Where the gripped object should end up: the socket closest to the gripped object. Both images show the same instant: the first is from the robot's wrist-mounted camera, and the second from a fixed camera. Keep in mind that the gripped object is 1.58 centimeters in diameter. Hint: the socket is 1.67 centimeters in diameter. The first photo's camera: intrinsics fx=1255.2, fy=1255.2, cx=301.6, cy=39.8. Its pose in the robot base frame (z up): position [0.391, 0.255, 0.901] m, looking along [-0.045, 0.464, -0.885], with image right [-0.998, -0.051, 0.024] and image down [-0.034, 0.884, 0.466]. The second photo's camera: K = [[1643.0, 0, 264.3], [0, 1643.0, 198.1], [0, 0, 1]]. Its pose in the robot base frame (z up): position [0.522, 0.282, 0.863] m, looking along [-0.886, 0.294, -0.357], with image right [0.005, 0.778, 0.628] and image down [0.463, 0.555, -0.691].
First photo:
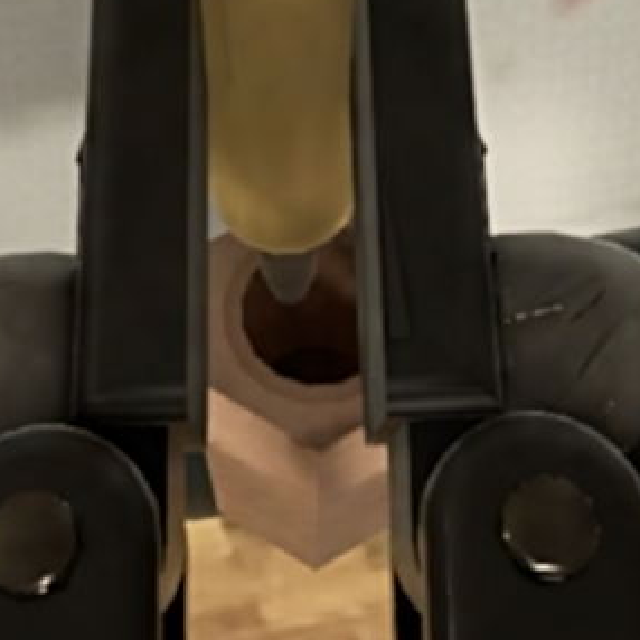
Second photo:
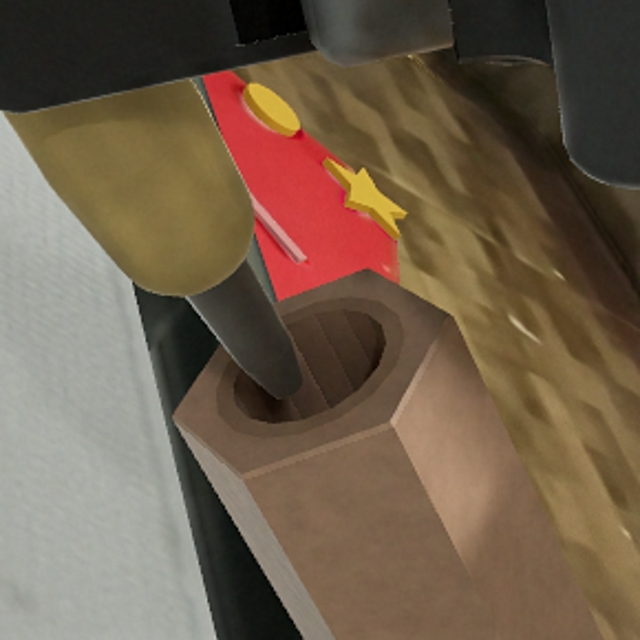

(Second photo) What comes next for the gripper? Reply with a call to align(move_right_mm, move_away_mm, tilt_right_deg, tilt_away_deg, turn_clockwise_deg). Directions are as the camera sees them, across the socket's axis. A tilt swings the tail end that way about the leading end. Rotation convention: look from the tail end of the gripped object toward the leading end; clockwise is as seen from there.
align(2.8, 2.5, 4, 0, 0)
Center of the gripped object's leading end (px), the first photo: [289, 289]
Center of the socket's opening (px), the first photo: [318, 310]
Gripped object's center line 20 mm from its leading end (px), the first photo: [285, 190]
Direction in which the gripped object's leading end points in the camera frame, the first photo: [0.01, 0.63, 0.78]
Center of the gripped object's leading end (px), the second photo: [288, 386]
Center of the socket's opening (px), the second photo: [308, 364]
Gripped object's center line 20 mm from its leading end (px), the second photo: [190, 238]
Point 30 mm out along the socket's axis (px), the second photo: [182, 126]
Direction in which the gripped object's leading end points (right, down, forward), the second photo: [0.47, 0.75, 0.47]
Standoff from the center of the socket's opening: 0.5 mm
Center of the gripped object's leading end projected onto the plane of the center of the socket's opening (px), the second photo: [290, 390]
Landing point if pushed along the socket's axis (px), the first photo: [289, 291]
